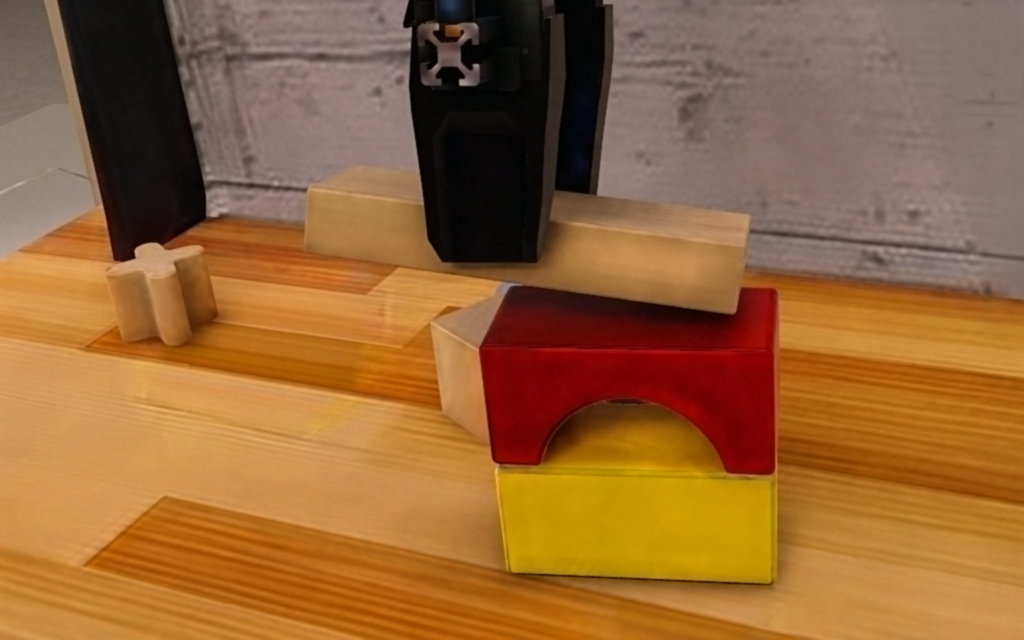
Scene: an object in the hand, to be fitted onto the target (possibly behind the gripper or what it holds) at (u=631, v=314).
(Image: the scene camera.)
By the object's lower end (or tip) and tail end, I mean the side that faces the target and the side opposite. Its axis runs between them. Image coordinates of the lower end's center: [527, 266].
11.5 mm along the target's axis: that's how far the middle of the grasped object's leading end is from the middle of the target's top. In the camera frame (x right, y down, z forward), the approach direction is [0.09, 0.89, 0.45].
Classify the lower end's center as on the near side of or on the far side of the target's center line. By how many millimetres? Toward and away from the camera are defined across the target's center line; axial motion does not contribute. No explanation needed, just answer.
3.6 mm to the far side
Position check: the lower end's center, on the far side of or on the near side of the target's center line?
far side
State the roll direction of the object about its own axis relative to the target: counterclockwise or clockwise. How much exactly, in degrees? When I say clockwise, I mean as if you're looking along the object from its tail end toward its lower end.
0°
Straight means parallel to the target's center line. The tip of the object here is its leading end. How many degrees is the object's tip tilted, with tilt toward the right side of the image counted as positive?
-10°
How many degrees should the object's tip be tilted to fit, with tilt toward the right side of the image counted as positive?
10°
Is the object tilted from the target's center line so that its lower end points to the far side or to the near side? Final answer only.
near side
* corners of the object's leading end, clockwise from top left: [302, 254], [349, 225], [742, 279], [735, 315]
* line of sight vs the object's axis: 75°
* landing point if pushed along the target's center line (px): [531, 315]
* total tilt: 14°
